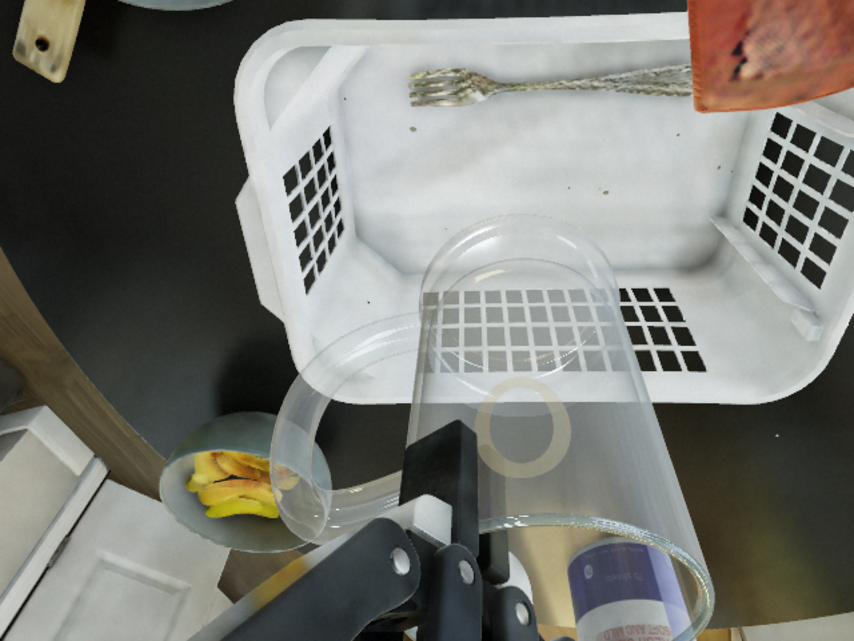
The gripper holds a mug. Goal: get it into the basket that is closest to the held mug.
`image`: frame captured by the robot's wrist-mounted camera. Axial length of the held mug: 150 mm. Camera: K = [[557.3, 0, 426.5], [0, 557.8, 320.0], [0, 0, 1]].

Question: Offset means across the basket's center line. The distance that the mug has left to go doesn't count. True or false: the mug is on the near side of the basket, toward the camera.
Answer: False
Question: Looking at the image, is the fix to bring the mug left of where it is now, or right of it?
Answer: The fix is to bring it right.
